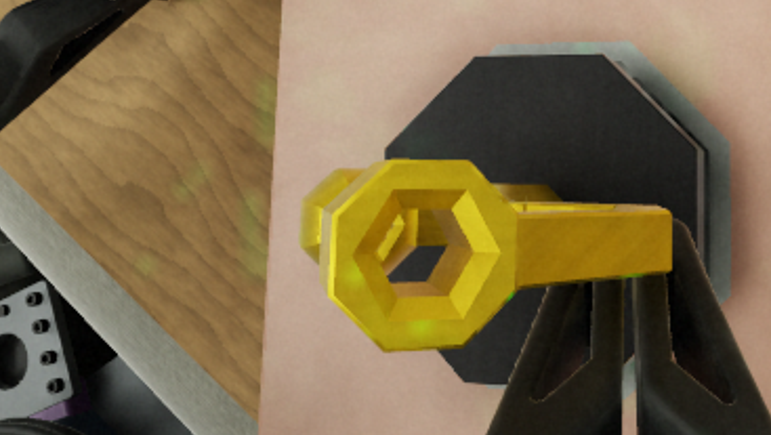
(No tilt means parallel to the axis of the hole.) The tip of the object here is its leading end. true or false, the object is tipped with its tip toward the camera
false
